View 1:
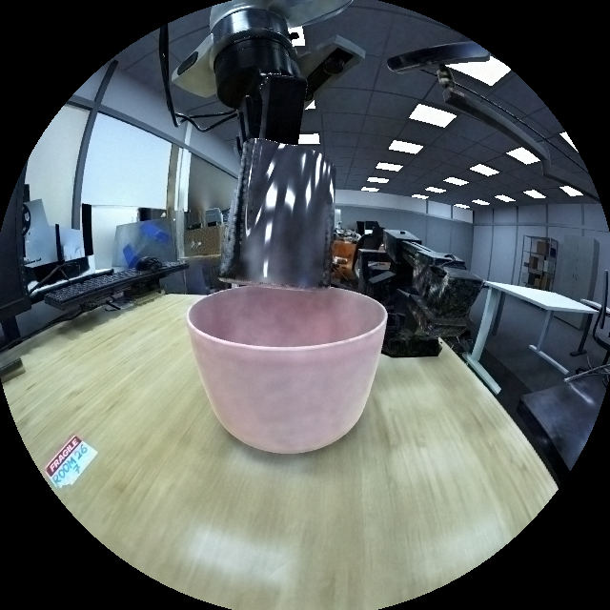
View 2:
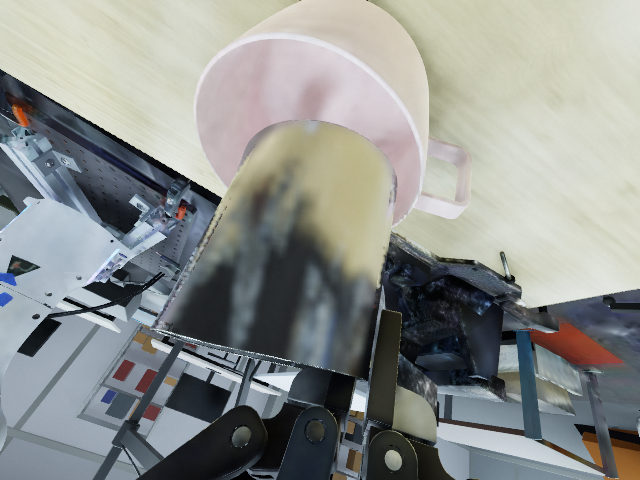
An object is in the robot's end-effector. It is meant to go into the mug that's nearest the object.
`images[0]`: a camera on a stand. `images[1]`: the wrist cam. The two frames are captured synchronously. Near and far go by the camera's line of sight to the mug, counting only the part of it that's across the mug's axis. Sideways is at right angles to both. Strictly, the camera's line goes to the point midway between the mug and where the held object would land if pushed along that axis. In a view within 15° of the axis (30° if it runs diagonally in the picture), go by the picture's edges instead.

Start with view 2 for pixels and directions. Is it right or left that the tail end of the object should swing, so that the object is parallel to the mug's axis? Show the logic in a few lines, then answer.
Leading end at (319, 180)
50 mm back along its center line: (296, 274)
If it were straight, that would be at (280, 263)
The difference has a component of 20.0 px right
At about 2.44 px/mm, that's 20.0 / 2.44 = 8.2 mm
Its tail end leans asin(8.2 / 50) = 9° that way, so its leading end points left
Final answer: Left

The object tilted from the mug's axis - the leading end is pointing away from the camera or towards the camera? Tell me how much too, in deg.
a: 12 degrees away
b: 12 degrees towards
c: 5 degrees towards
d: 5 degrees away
c

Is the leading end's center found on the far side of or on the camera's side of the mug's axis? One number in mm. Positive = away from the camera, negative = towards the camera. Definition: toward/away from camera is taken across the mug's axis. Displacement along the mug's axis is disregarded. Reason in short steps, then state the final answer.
View 2: leading end at (319, 180), mug at (301, 170)
View 1: leading end at (273, 284), mug at (286, 303)
Let g be the gap along the axis, d the offset away from view 2's camera, and s the offset to the right in view 2
s ≈ 10.4 mm
In view 2 it looks 0.0 mm out along the axis: 0.71 g + 0.7 d - 0.03 s = 0.0
In view 1 it looks -8.6 mm across the axis (right is positive): 1.0 d + 0.07 s = -8.6
Solving: g = 9.6 mm, d = -9.3 mm
Final answer: -9.3

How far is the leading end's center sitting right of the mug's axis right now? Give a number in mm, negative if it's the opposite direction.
+10.4
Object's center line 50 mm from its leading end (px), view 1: (282, 212)
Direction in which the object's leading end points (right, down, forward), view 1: [-0.11, 0.98, 0.13]
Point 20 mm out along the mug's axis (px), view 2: (288, 196)
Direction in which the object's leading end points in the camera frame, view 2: [0.19, -0.88, 0.44]
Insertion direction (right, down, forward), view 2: [0.31, -0.78, 0.55]
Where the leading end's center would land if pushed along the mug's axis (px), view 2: (325, 168)
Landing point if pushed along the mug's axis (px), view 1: (274, 298)

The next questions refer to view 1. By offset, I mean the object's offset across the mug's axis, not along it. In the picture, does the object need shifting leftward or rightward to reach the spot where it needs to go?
It needs shifting rightward.
